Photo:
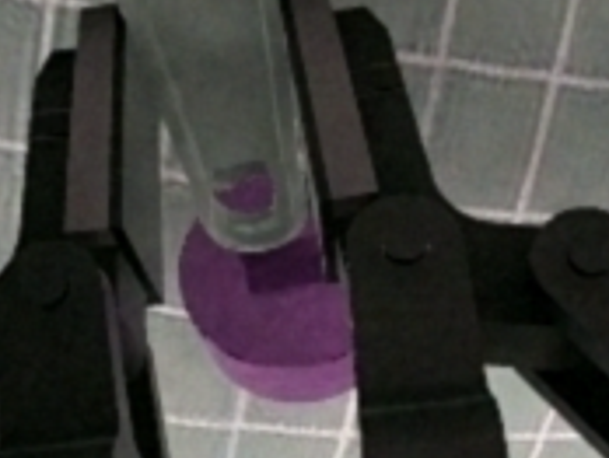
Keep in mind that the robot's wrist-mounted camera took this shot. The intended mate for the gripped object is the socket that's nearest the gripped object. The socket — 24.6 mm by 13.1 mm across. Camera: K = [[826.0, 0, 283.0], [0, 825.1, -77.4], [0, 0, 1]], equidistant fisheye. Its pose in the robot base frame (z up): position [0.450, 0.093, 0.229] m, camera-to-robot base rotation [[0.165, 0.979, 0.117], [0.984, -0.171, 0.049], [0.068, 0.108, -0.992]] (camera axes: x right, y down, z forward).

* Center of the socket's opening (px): (290, 263)
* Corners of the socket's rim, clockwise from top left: (237, 248), (335, 231), (345, 277), (243, 295)
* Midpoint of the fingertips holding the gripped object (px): (214, 69)
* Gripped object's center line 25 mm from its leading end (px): (243, 169)
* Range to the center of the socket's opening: 20.5 cm
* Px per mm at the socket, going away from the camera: 3.6
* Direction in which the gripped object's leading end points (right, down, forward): [0.10, 0.76, 0.64]
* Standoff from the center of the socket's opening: 35 mm
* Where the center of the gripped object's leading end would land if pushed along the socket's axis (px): (278, 301)
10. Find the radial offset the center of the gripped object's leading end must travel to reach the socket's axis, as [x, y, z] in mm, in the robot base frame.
[-5.3, 4.3, -8.0]
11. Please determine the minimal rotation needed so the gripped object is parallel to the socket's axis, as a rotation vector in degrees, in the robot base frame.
[0, 0, 0]
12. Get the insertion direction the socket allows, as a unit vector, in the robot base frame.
[0.83, 0.00, -0.56]
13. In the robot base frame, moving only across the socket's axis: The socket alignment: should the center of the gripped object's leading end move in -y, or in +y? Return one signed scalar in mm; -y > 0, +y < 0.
-4
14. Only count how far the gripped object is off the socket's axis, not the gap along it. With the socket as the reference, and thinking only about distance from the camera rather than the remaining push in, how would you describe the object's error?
Closer to the camera than the target
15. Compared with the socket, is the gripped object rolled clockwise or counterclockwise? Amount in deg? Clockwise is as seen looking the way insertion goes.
1 degree clockwise
